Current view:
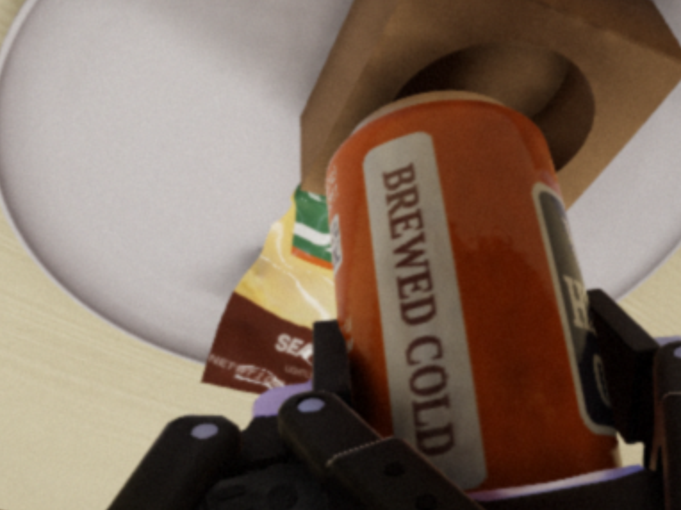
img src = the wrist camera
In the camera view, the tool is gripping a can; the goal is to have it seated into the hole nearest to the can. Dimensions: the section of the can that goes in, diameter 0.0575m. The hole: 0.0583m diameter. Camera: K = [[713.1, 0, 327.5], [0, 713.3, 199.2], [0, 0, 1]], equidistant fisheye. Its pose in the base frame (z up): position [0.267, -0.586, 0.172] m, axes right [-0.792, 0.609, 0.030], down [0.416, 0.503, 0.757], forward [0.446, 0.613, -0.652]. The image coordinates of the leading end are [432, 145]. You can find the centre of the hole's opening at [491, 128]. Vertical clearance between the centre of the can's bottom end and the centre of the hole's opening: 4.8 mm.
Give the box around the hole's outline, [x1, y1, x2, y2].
[383, 42, 594, 199]
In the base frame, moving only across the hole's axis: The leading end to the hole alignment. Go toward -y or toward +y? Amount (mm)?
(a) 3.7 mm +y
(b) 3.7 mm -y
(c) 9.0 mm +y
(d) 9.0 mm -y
c
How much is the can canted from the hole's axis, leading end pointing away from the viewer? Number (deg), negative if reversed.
-10
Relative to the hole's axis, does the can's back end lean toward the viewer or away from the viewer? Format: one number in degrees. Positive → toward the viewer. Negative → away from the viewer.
-10
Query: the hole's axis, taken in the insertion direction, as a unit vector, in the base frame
[0.00, 0.00, -1.00]
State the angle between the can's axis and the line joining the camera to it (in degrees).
56°
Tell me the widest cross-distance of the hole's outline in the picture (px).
215 px
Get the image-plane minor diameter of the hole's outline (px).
153 px
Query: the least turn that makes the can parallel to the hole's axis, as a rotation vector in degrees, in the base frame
[9, -4, 0]
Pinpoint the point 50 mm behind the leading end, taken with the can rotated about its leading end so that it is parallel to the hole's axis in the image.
[460, 309]
